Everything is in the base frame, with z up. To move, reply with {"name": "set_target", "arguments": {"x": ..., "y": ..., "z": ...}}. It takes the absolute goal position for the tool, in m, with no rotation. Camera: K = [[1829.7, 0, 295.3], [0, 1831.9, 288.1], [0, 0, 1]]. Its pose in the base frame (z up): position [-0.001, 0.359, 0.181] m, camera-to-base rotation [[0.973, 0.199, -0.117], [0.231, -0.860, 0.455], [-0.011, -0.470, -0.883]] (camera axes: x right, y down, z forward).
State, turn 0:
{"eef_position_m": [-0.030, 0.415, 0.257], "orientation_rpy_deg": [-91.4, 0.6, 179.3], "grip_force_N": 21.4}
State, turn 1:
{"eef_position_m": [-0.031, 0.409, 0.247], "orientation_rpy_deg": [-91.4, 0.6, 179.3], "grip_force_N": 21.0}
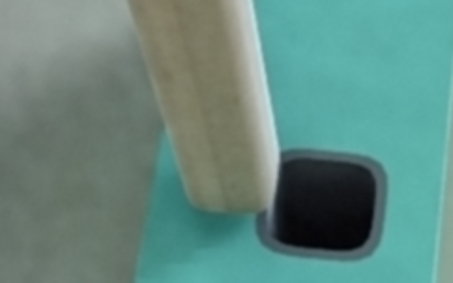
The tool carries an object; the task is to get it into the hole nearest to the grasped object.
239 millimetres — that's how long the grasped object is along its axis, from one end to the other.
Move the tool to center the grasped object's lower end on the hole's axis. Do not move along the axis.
{"name": "set_target", "arguments": {"x": -0.022, "y": 0.409, "z": 0.247}}
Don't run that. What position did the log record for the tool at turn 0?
[-0.030, 0.415, 0.257]
